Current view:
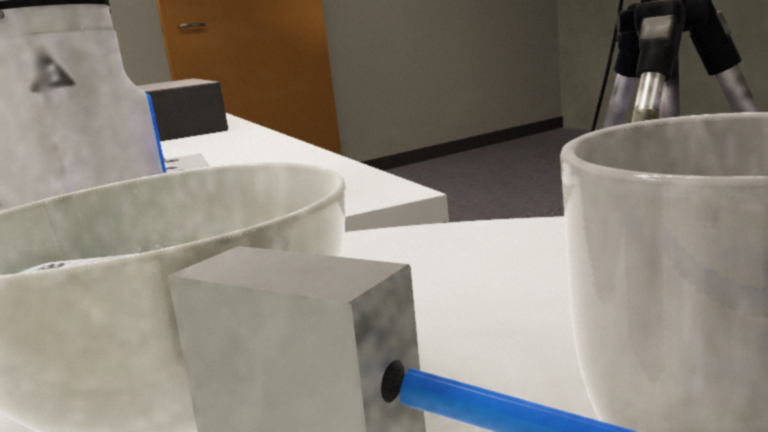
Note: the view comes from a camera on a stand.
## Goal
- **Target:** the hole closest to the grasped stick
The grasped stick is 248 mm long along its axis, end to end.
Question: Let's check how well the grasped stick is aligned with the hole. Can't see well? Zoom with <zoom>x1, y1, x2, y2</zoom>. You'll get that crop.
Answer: <zoom>340, 242, 530, 432</zoom>
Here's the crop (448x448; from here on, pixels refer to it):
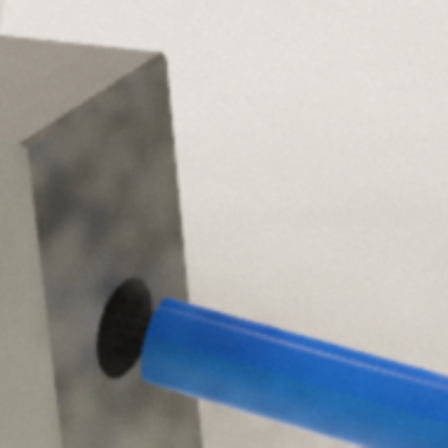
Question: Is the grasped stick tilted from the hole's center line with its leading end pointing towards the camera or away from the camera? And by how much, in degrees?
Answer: Towards, 9°
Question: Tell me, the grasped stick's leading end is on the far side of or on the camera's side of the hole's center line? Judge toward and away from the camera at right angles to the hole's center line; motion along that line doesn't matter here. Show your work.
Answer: Leading end at [156, 339], hole at [125, 327]
Gap along the axis ≈ 2.4 mm
Pushed straight in, it lands at [133, 334]
Its miss has a component of 9.7 px away from the camera
Scale that way ≈ 5.43 px/mm
Offset = 9.7 / 5.43 = 1.8 mm
Final answer: Far side
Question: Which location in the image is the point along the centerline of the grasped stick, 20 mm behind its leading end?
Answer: [369, 403]
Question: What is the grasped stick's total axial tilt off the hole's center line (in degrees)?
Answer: 10°
